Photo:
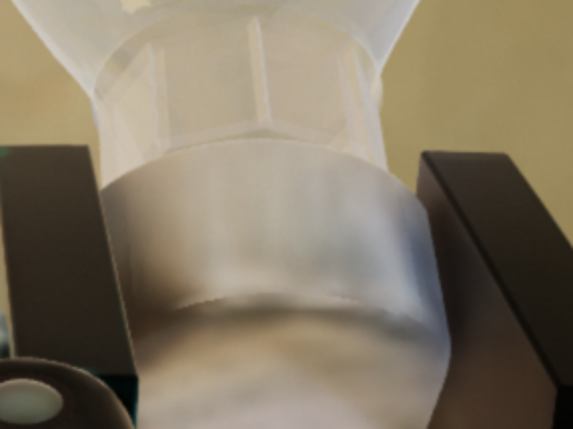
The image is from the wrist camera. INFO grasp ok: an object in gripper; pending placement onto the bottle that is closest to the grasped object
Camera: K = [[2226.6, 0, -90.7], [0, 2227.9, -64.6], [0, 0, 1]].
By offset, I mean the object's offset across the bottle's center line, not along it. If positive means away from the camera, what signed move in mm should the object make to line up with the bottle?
+4.4 mm
